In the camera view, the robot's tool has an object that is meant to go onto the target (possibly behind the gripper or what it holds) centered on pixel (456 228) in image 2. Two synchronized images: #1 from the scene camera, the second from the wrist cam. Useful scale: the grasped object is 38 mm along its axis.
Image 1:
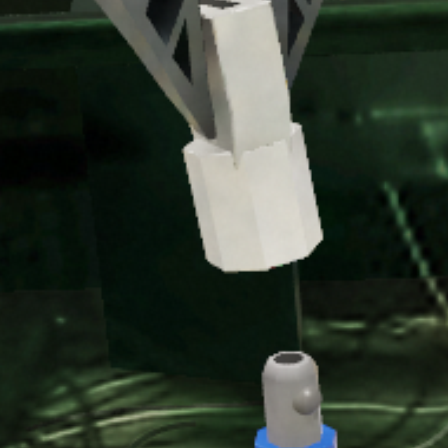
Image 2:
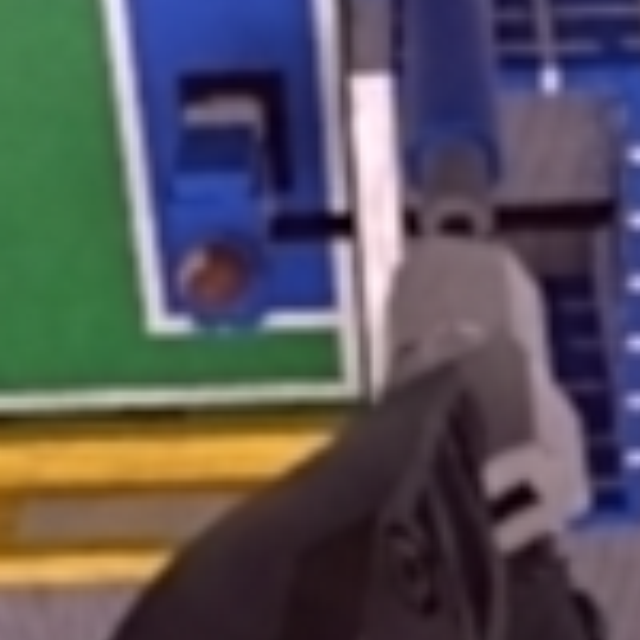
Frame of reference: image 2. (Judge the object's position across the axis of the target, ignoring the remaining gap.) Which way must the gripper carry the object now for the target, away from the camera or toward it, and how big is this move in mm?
Away from the camera, 2 mm.

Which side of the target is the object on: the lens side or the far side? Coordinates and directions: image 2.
the lens side

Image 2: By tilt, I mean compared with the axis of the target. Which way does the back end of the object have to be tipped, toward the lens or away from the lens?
Away from the lens

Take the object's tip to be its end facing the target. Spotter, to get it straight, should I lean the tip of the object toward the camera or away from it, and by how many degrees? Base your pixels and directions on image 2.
Toward the camera, 7°

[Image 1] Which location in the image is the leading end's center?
[265, 251]

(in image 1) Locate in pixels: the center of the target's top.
[288, 358]

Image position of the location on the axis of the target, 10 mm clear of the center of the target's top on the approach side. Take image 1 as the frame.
[283, 296]

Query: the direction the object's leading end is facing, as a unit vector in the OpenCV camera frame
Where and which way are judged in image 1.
[0.23, 0.93, 0.28]

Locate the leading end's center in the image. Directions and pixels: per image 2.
[459, 304]

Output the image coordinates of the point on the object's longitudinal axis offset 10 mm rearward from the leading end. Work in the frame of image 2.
[461, 354]

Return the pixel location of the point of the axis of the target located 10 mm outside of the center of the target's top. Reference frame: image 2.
[458, 279]

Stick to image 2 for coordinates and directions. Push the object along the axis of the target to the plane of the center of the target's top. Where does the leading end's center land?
[455, 212]

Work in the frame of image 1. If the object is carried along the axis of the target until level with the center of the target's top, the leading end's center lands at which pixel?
[274, 358]
